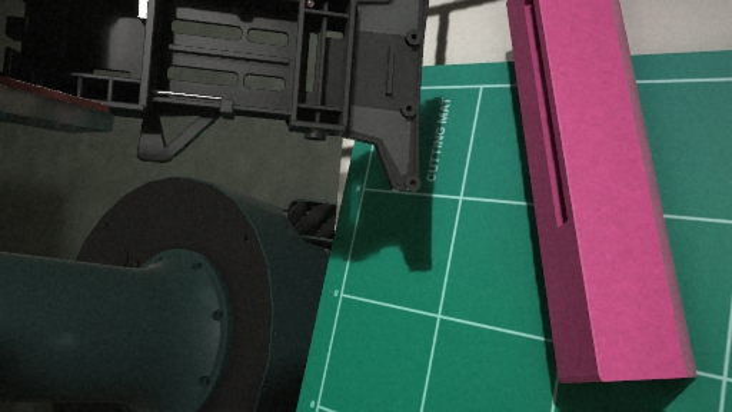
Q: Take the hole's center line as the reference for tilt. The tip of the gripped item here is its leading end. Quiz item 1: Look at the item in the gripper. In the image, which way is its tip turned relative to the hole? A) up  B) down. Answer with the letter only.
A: B
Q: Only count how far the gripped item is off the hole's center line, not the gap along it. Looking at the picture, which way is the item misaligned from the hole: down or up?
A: Up
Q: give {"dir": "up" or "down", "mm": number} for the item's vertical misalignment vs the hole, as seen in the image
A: {"dir": "up", "mm": 9.6}
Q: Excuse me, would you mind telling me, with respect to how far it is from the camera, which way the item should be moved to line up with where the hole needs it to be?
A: Nearer the camera
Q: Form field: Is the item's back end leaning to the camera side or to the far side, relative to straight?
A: The back end leans 7° to the camera side.
